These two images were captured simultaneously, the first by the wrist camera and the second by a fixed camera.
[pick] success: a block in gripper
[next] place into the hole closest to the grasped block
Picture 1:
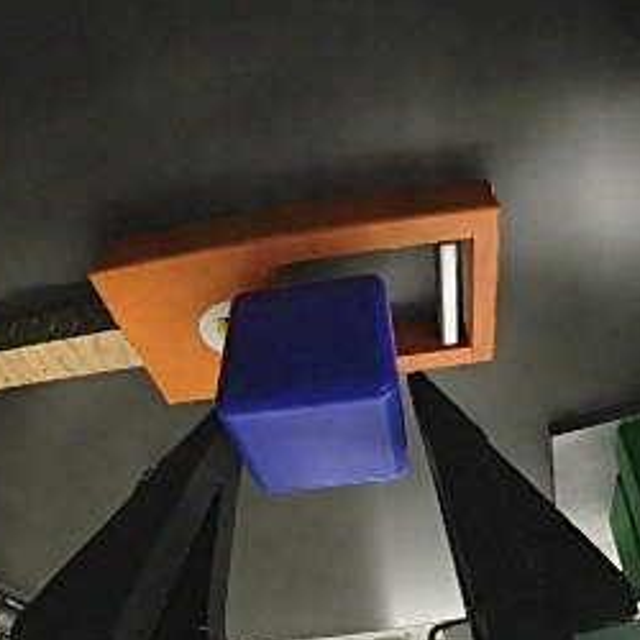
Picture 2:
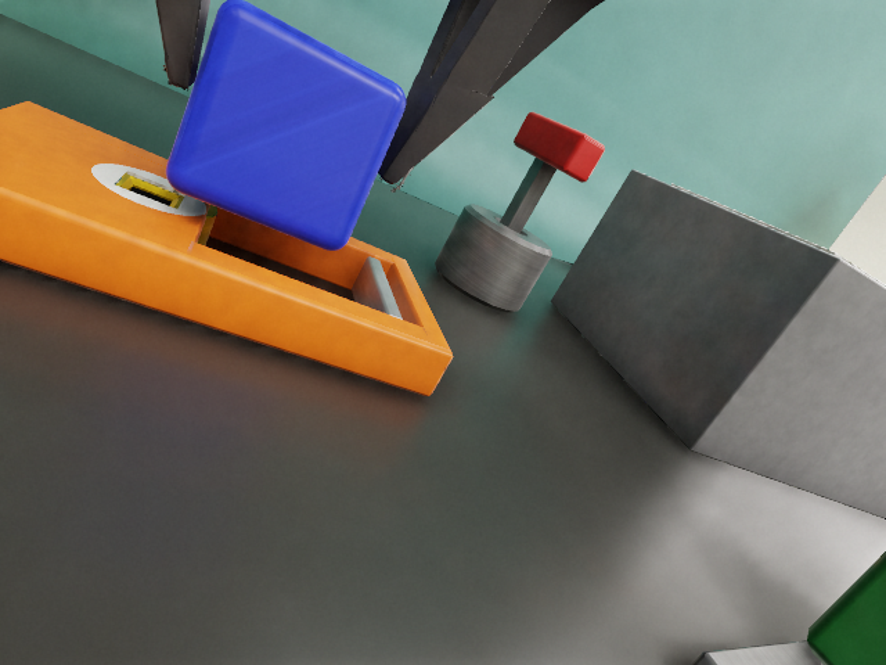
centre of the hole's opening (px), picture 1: [377, 310]
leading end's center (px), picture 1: [318, 329]
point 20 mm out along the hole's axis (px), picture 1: [383, 365]
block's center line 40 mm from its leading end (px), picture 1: [318, 447]
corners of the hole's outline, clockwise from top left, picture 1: [263, 268], [472, 237], [471, 346], [299, 370]
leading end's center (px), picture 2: [257, 208]
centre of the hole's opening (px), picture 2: [313, 253]
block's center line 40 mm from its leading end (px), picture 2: [318, 49]
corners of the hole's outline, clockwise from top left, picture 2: [215, 188], [393, 262], [422, 326], [193, 241]
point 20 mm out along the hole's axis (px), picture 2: [344, 184]
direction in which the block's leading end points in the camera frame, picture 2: [-0.43, 0.86, 0.26]
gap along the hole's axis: 5 mm
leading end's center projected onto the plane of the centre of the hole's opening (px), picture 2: [249, 227]
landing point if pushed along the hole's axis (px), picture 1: [318, 316]
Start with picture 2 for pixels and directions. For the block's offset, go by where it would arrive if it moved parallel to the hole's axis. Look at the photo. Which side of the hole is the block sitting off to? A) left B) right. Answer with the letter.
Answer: A
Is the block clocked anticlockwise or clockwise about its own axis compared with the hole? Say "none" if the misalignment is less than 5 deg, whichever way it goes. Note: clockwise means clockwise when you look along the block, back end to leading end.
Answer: none
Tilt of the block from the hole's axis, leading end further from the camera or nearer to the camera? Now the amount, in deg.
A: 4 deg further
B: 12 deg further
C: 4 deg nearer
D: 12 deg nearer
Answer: C
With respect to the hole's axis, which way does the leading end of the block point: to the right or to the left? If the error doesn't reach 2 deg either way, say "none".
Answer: none
